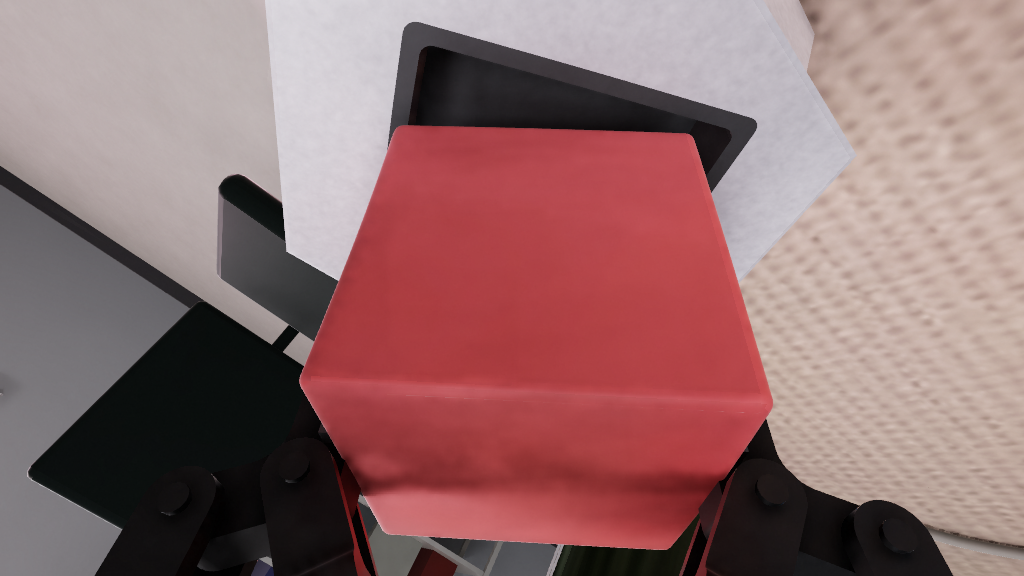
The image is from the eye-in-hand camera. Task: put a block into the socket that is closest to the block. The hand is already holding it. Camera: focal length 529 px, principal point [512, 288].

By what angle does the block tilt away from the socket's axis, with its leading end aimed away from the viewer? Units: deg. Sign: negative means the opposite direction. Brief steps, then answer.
If it were straight, the block would be seen about 44° from end-on
It's seen about 43° from end-on
Its rear end leans 44 - 43 = 1° toward the viewer, so its leading end points away from the viewer
Answer: 1
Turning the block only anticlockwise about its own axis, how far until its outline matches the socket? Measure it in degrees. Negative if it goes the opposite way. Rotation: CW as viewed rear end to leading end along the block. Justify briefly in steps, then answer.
Across its leading end, its midline runs from [411, 232] to [662, 241]
Matched to the socket, that would run from [411, 207] to [651, 264]
So it's rolled about 15° anticlockwise
Answer: -15
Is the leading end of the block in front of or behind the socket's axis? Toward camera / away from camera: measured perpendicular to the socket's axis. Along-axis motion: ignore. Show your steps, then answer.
Leading end at [536, 237], socket at [536, 210]
Gap along the axis ≈ 3.9 mm
Pushed straight in, it lands at [536, 227]
Its miss has a component of 16.7 px away from the viewer
Scale that way ≈ 2.64 px/mm
Offset = 16.7 / 2.64 = 6.3 mm
Answer: Behind
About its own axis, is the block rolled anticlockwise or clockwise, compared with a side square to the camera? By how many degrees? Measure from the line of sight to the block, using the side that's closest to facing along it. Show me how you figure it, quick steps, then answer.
Across its leading end, its midline runs from [411, 232] to [662, 241]
Square to the camera, that would run from [412, 233] to [662, 240]
So it's rolled about 1° clockwise
Answer: 1° clockwise
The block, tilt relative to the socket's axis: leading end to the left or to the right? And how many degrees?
0°
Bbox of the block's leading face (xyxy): [390, 120, 695, 319]
